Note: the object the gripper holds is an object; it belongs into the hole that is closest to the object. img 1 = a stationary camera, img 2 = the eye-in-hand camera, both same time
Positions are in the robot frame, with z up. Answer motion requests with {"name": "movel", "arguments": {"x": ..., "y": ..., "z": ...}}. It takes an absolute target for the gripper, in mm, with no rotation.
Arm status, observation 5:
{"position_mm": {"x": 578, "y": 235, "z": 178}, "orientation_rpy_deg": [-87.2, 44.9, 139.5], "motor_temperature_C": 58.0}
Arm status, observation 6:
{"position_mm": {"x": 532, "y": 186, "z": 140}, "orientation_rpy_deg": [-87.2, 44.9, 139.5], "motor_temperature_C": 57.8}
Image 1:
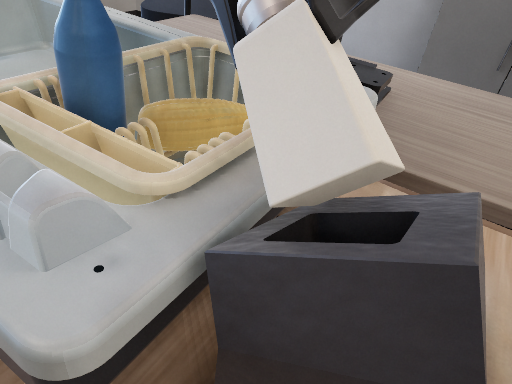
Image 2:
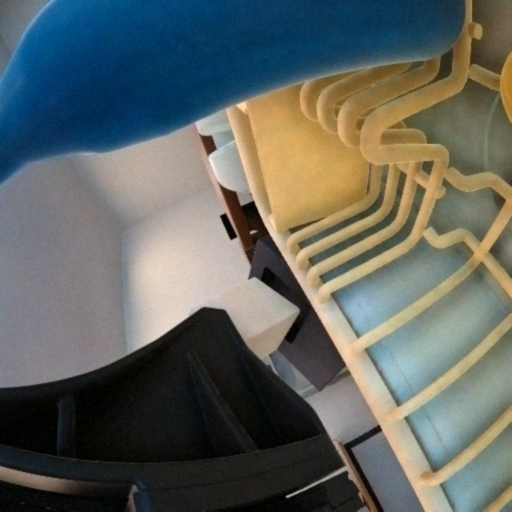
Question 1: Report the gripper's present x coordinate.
532 mm

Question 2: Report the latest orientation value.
[-87.2, 44.9, 139.5]

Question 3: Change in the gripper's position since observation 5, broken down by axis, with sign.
{"x": -46, "y": -49, "z": -38}

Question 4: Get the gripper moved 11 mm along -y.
{"name": "movel", "arguments": {"x": 532, "y": 175, "z": 140}}
